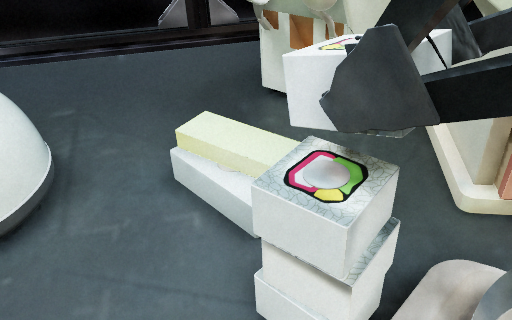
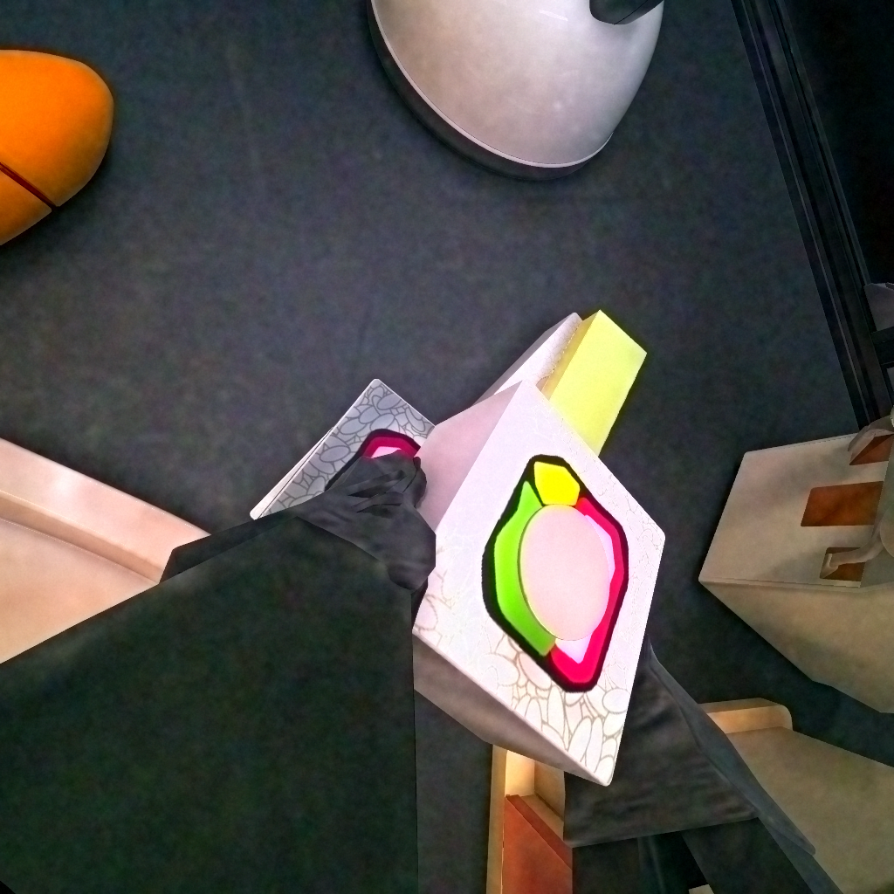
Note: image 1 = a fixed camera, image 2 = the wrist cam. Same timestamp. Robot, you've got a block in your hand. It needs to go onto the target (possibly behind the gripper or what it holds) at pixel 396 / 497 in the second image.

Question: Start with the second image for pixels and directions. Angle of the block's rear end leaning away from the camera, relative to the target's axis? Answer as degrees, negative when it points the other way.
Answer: 13.4
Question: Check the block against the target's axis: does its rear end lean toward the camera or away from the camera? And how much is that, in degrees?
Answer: 13.4° away
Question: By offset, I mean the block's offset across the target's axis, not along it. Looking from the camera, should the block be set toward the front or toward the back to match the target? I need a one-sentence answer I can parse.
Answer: It should be set toward the front.
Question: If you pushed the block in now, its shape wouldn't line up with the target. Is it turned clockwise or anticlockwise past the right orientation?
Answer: It's turned clockwise past it.
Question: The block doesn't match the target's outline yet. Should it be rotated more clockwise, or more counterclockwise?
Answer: It should be rotated more counterclockwise.
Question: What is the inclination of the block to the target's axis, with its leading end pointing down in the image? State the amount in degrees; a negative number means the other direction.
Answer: 7.1
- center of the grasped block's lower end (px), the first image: [370, 115]
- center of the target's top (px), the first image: [326, 173]
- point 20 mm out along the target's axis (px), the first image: [329, 122]
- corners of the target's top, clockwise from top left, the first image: [248, 182], [310, 133], [401, 164], [348, 227]
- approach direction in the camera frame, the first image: [0.04, 0.82, 0.57]
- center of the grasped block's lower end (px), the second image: [457, 571]
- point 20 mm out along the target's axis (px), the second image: [429, 490]
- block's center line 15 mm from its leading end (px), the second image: [520, 567]
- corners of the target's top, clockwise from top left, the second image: [376, 374], [506, 481], [418, 627], [259, 516]
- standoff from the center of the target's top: 19.0 mm
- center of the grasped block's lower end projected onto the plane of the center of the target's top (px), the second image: [421, 563]
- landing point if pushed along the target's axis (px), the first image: [364, 163]
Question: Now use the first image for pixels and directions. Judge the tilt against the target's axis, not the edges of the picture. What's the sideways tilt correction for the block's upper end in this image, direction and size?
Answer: Right, 9.0°
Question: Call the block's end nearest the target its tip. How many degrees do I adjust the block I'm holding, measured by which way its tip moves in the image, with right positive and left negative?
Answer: -9.0°
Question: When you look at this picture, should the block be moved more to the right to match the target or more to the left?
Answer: left
